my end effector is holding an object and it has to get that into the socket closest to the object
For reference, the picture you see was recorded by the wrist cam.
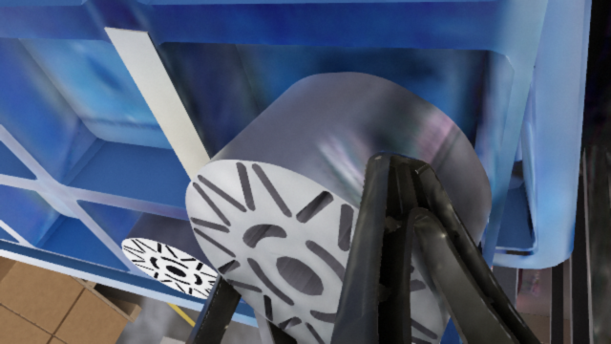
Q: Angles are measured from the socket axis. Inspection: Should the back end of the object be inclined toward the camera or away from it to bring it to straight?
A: The back end should be inclined 6° away from the camera.

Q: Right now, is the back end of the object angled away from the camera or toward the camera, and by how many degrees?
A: Toward the camera, 6 degrees

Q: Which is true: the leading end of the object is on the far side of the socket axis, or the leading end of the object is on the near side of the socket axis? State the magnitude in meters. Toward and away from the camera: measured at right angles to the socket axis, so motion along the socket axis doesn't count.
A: near side, 0.0151 m

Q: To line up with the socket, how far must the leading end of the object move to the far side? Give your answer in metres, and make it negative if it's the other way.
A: 0.0151

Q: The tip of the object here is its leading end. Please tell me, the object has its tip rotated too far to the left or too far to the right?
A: Too far to the right.

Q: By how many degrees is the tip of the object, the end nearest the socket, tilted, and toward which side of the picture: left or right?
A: 13° to the right

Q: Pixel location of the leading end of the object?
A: [366, 180]

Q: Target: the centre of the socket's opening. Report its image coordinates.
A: [333, 163]

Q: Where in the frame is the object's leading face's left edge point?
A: [267, 125]

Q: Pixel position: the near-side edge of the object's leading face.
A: [407, 88]

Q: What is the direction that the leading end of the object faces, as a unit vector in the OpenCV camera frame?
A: [0.51, -0.60, 0.61]

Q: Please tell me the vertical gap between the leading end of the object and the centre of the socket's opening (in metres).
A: 0.0131 m

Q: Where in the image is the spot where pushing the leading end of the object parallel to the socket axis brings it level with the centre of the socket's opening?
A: [376, 149]
